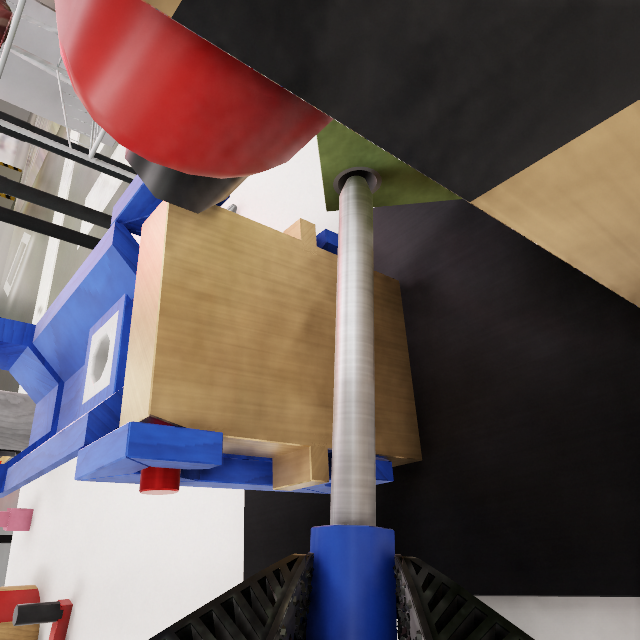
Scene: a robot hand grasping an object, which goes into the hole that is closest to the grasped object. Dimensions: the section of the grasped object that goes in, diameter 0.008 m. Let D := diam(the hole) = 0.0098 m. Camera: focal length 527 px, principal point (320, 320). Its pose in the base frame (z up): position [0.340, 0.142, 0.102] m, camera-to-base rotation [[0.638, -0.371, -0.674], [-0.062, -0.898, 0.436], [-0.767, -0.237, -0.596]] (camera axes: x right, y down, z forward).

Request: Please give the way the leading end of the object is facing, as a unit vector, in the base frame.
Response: [0.04, 0.99, -0.10]
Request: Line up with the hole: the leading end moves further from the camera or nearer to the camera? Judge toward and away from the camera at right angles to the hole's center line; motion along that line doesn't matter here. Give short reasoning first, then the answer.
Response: Leading end at (356, 182), hole at (357, 183)
Gap along the axis ≈ 2.7 mm
Pushed straight in, it lands at (355, 173)
Its miss has a component of 10.2 px nearer to the camera
Scale that way ≈ 2.64 px/mm
Offset = 10.2 / 2.64 = 3.9 mm
Final answer: Further
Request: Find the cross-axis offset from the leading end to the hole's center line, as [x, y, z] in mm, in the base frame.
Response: [-2.4, 0.1, -3.0]
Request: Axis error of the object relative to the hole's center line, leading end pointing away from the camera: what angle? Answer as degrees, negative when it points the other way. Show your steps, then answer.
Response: If it were straight, the object would be seen about 51° from end-on
It's seen about 47° from end-on
Its back end leans 51 - 47 = 4° nearer to the camera, so its leading end points further from the camera
Final answer: 4
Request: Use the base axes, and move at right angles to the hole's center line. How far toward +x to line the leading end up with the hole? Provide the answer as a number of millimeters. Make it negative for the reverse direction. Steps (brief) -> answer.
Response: Move to the right ≈ 0.3 mm, along [0.73, -0.02, -0.68]
Move further from the camera ≈ 3.9 mm, along [-0.68, 0.02, -0.73]
x: 0.3 × 0.73 + 3.9 × -0.68 = -2.4 mm
Final answer: -2.4
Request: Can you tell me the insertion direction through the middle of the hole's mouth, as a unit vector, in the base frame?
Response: [0.02, 1.00, 0.00]
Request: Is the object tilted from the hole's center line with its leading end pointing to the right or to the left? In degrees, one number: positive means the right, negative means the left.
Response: 5
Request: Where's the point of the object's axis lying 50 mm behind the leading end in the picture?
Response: (354, 372)
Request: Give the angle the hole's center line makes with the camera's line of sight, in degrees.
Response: 51 degrees
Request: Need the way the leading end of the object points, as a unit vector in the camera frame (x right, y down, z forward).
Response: [0.04, -0.88, 0.47]
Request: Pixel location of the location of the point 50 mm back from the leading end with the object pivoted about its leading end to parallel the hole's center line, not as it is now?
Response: (374, 377)
